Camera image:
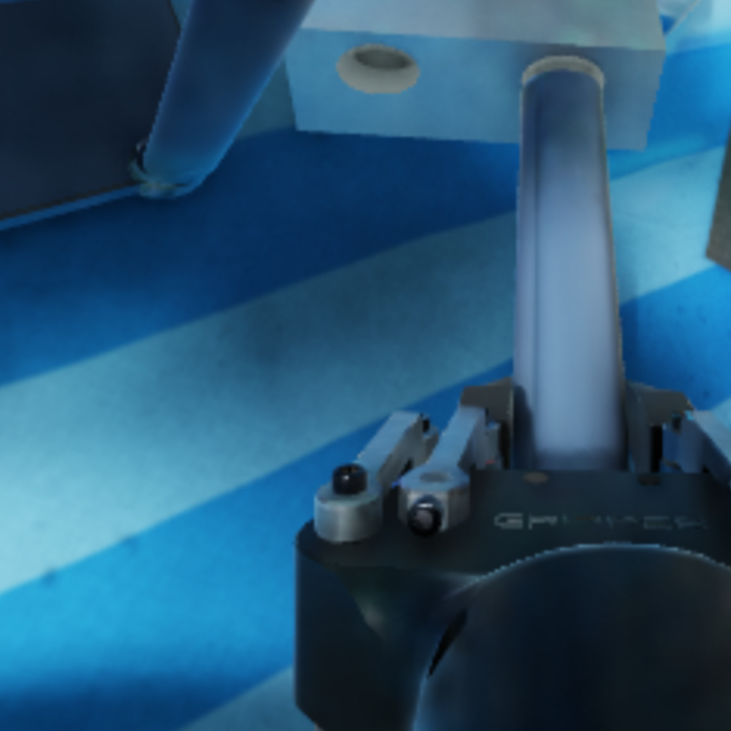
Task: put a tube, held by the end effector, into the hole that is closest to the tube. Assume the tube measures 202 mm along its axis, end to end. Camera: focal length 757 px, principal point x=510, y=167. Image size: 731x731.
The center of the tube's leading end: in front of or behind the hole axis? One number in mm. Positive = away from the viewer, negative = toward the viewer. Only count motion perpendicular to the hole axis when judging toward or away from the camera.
-0.4
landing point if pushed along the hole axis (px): x=561, y=80
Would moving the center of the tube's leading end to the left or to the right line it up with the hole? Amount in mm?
0.6 mm right
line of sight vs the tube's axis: 40 degrees
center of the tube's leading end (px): x=561, y=92
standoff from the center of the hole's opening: 8.2 mm
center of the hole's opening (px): x=562, y=81
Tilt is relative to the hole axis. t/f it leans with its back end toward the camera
false
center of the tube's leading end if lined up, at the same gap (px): x=563, y=92
